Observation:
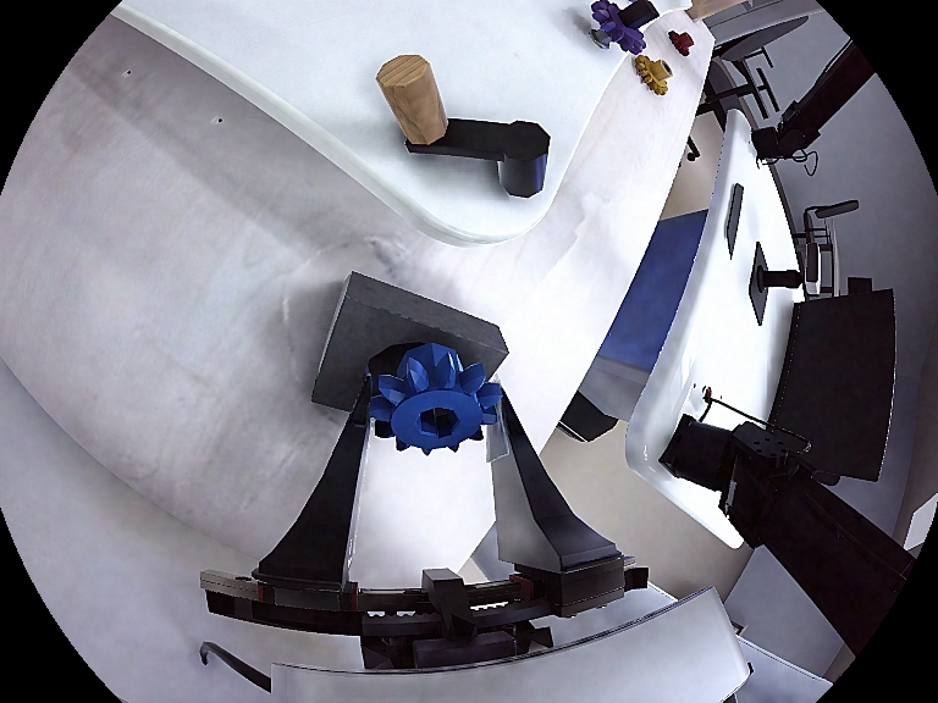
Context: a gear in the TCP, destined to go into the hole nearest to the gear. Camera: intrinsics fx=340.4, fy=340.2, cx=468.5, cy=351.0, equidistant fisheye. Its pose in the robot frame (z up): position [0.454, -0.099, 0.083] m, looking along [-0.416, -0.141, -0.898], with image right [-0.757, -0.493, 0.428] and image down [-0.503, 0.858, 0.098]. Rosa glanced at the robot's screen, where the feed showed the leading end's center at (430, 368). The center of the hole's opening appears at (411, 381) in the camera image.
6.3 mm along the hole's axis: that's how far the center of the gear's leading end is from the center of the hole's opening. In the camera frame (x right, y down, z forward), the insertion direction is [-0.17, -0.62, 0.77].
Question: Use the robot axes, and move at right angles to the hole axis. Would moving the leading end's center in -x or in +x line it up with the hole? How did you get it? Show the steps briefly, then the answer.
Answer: Move right ≈ -8.6 mm, along [-0.77, -0.58, 0.28]
Move away from the camera ≈ 13.0 mm, along [-0.63, 0.60, -0.50]
x: -8.6 × -0.77 + 13.0 × -0.63 = -1.6 mm
So: -x
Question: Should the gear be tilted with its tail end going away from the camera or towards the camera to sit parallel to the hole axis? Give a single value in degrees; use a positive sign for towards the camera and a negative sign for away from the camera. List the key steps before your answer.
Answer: If it were straight, the gear would be seen about 41° from end-on
It's seen about 42° from end-on
Its tail end leans 42 - 41 = 1° away from the camera, so its leading end points towards the camera
So: 1
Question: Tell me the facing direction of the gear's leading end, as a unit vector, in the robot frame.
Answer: [0.13, -0.56, -0.82]
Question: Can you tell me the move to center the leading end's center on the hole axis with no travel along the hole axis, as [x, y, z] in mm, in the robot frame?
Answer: [-1.7, 12.7, -8.9]
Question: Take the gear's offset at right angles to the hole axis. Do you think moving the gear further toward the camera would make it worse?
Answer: Yes
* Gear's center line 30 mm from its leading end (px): (437, 422)
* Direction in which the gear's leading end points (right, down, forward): [-0.17, -0.63, 0.76]
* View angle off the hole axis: 43 degrees
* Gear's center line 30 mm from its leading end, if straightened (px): (437, 422)
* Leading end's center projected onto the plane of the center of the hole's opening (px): (428, 358)
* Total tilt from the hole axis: 1 degree
